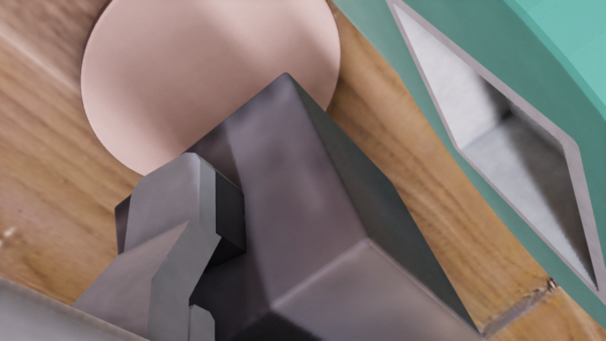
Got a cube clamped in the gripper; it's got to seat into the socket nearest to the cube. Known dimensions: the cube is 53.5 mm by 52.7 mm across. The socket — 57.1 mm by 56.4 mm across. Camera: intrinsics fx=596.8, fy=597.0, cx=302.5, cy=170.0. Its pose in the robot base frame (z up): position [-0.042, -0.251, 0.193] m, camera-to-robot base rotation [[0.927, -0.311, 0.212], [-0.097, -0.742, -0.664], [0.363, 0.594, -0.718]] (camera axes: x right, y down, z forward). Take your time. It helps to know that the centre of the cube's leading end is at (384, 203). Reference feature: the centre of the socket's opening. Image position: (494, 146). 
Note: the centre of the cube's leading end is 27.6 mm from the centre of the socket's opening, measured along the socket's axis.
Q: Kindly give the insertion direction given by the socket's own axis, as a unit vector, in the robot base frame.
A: [0.92, 0.39, 0.00]
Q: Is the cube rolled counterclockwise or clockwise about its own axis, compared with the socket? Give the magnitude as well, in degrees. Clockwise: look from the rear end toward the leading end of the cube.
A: counterclockwise, 1 degree
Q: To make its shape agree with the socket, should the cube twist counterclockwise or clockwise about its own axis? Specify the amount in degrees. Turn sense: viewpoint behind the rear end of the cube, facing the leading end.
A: clockwise, 1 degree
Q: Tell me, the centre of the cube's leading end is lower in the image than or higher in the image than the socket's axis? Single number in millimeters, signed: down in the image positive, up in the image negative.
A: -3.6
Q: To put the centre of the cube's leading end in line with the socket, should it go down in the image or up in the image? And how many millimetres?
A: down, 3.6 mm
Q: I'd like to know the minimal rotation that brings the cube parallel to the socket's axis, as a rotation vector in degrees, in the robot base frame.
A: [-2, 5, -7]
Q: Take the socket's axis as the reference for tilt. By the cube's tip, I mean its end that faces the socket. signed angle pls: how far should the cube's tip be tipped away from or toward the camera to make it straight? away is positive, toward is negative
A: +9°
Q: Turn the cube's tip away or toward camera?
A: away
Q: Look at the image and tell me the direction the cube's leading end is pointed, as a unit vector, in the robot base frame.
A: [0.86, 0.50, 0.10]
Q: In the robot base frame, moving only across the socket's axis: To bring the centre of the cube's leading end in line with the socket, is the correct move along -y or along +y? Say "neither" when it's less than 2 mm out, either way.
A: -y
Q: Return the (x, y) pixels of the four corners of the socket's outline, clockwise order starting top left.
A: (391, 1), (562, 143), (599, 293), (458, 148)
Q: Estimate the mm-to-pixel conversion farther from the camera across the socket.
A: 1.0
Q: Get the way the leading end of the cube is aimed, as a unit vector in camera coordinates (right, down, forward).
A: [0.78, -0.58, -0.22]
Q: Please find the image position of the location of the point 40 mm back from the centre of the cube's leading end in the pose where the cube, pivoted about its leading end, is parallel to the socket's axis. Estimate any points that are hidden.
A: (239, 303)
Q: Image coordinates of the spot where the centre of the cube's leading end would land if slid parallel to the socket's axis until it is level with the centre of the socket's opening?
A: (487, 131)
